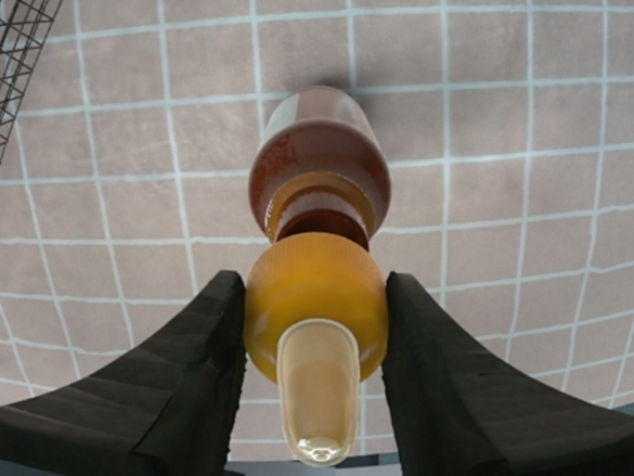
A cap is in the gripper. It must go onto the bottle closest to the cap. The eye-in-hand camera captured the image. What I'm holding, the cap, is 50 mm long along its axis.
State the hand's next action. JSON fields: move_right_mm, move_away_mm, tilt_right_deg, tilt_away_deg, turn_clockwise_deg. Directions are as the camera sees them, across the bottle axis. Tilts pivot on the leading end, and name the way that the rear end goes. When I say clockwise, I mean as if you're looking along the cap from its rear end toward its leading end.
{"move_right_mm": 1.8, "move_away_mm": -2.7, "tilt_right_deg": 0, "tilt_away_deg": 1, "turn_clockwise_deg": 0}
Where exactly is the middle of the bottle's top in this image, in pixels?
[321, 252]
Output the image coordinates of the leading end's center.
[315, 294]
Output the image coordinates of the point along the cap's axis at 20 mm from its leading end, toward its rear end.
[315, 344]
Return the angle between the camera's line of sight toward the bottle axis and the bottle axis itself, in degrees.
26
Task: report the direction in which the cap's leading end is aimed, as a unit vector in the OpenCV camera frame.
[0.01, -0.21, 0.98]
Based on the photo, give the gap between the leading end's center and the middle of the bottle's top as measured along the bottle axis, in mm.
16.7
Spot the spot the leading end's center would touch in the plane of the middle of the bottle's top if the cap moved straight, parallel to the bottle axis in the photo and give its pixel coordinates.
[315, 261]
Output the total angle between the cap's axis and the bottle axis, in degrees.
1
